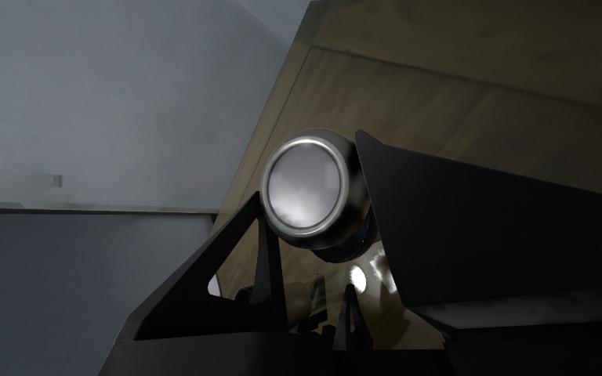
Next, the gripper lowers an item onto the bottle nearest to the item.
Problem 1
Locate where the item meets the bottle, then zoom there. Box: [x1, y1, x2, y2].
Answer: [180, 40, 450, 310]
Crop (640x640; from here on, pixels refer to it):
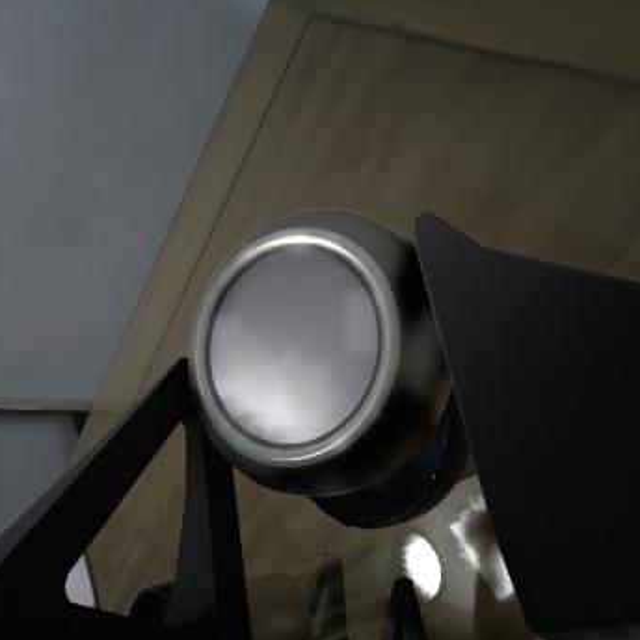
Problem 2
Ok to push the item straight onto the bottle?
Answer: No. Swing the item's rear end 14.6° farther from the camera, pivoting on its leading end. Shift the item 15.2 mm down in the image and 6.4 mm farther from the camera. Then slide it straight on.
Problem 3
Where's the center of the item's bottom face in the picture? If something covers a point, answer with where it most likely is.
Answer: (312, 351)
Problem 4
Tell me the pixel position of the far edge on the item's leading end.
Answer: (207, 346)
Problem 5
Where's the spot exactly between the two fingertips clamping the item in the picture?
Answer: (299, 315)
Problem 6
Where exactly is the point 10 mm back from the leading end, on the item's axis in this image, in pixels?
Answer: (289, 345)
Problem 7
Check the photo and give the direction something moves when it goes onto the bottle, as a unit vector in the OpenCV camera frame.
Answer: [0.72, 0.11, 0.68]
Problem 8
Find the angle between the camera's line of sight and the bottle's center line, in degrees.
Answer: 38.2°
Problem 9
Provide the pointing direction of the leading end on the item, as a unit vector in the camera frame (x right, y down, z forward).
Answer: [0.52, 0.12, 0.84]
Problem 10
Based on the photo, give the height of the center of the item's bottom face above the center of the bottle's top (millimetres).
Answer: 23.9 mm
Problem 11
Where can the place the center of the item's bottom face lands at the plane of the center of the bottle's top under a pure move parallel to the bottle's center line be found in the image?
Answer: (373, 361)
